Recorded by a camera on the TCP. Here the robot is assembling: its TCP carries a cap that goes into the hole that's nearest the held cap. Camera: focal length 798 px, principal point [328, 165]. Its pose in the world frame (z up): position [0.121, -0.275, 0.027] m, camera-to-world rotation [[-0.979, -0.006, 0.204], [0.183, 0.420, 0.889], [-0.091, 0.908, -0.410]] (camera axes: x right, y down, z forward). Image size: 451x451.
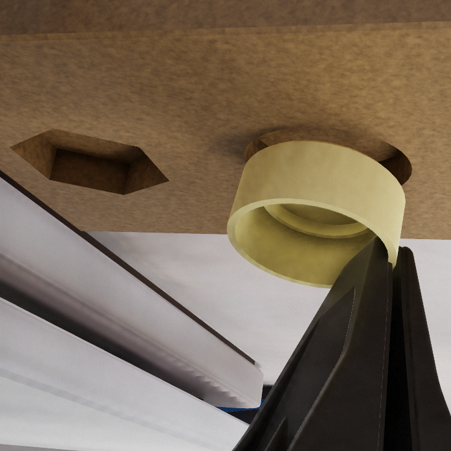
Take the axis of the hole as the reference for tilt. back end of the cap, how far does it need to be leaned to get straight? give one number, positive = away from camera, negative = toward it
+11°
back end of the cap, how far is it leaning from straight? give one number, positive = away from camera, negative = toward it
-11°
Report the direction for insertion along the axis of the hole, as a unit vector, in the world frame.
[0.00, 0.00, -1.00]
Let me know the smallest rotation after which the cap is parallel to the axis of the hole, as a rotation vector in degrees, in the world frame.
[-12, -3, 0]
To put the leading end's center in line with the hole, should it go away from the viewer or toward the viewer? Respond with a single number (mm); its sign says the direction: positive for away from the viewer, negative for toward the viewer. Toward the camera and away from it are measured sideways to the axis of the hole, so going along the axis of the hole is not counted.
3.5
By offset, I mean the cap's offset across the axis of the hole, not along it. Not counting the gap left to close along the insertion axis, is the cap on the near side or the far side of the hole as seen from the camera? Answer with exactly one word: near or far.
near
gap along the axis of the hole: 6.2 mm
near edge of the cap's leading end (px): [330, 139]
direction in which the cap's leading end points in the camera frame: [0.18, -0.80, 0.57]
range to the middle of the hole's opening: 15.6 cm
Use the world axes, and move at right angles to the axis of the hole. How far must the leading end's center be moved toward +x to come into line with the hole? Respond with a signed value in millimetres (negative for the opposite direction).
0.6
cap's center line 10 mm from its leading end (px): [314, 233]
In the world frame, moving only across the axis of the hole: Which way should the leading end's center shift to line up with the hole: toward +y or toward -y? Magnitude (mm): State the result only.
3.4 mm +y
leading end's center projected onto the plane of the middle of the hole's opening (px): [327, 158]
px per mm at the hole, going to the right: 5.1
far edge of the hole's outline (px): [324, 197]
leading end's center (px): [324, 188]
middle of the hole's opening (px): [327, 165]
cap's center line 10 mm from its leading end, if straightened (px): [319, 238]
